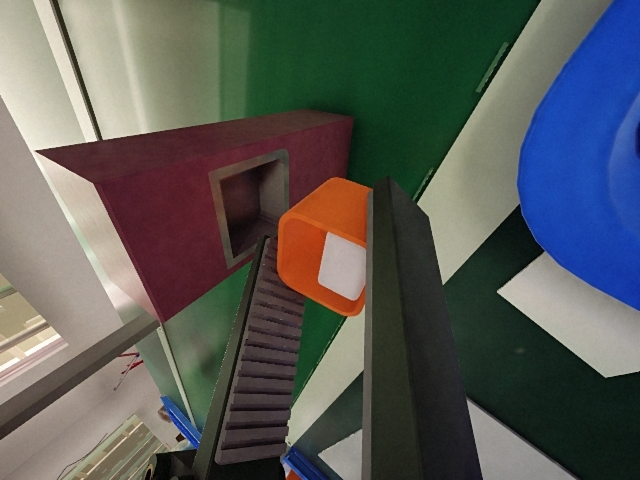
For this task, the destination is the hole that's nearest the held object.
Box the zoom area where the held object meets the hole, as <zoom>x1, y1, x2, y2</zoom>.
<zoom>200, 90, 420, 310</zoom>
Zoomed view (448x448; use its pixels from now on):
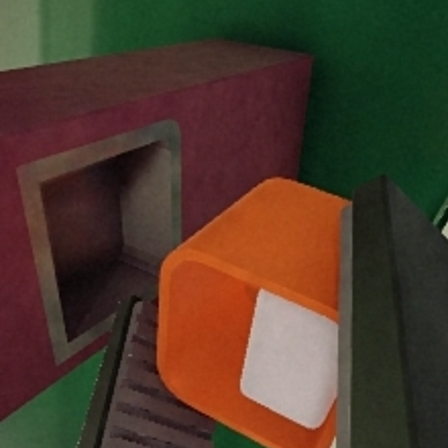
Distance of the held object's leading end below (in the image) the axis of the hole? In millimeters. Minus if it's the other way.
0
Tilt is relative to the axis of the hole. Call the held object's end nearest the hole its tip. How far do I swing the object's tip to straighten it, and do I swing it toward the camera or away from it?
7°, away from the camera
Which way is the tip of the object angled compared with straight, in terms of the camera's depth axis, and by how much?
Toward the camera, 7°
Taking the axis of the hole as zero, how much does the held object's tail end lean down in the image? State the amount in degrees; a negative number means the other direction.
2
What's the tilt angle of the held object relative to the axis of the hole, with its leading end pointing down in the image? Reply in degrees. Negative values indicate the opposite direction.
-2
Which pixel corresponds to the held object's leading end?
x=209, y=274
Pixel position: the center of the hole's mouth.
x=119, y=237
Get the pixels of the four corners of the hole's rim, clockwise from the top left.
x=38, y=182, x=170, y=136, x=173, y=273, x=67, y=343
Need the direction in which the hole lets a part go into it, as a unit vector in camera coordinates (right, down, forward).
[-0.84, -0.35, 0.40]
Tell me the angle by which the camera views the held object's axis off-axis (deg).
69°
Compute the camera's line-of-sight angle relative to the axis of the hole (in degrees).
51°
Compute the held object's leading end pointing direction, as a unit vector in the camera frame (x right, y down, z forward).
[-0.87, -0.39, 0.28]
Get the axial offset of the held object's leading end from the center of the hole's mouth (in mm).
22 mm
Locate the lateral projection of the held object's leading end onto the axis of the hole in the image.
x=209, y=274
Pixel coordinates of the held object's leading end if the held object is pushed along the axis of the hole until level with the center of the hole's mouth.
x=119, y=238
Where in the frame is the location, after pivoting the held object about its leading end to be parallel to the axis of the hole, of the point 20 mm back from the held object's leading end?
x=305, y=312
